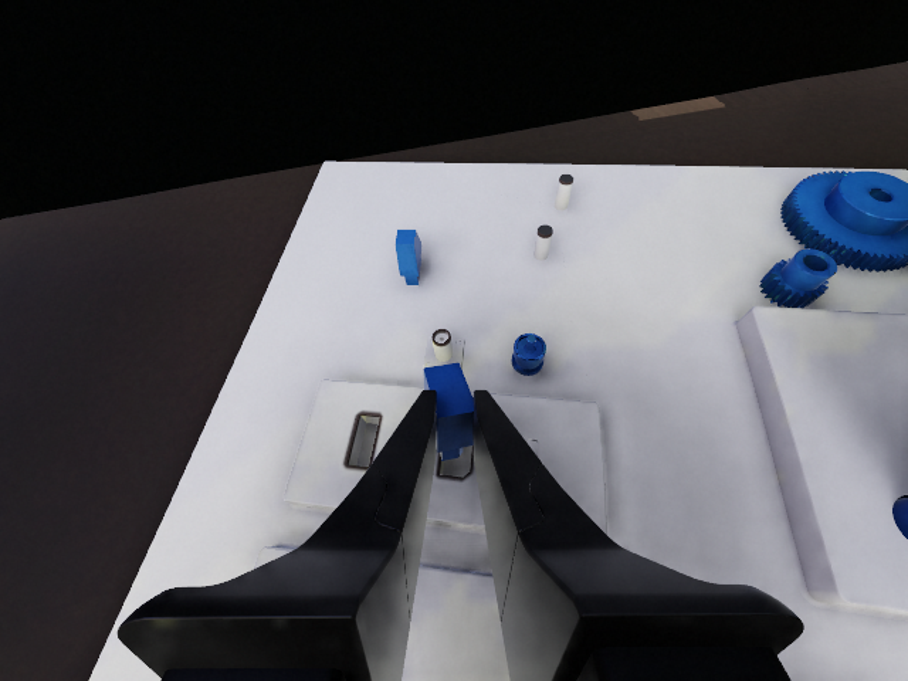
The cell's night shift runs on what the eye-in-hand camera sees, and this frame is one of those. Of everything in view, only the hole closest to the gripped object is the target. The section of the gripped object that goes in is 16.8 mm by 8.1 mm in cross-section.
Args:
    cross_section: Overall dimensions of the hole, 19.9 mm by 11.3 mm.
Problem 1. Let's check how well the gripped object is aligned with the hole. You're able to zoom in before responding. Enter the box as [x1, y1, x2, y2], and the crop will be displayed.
[380, 370, 530, 520]
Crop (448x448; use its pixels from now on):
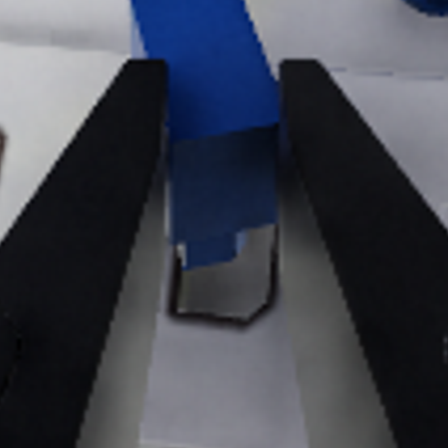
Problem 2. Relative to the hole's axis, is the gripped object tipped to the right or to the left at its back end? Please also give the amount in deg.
10° right
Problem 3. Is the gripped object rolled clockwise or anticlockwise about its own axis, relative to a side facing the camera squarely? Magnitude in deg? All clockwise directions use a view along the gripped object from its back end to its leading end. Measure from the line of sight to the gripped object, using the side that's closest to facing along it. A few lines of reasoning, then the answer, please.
Across its leading end, its midline runs from (167, 209) to (233, 196)
Square to the camera, that would run from (167, 202) to (234, 204)
So it's rolled about 15° anticlockwise
=> 15° anticlockwise
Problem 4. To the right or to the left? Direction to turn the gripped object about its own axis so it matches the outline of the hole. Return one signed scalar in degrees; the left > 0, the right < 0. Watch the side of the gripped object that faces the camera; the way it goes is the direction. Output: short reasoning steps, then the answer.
Across its leading end, its midline runs from (167, 209) to (233, 196)
Matched to the hole, that would run from (167, 199) to (234, 207)
So it's rolled about 21° to the right
=> 21
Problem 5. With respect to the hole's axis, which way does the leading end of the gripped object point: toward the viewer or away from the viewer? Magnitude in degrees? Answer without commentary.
17° toward
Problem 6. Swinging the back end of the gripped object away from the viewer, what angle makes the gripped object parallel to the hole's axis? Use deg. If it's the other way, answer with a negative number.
-17
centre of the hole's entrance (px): (229, 236)
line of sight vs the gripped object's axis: 35°
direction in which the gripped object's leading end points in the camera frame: [-0.03, 0.76, 0.65]
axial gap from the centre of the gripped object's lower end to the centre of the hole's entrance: 13.9 mm
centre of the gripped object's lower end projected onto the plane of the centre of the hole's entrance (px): (210, 234)
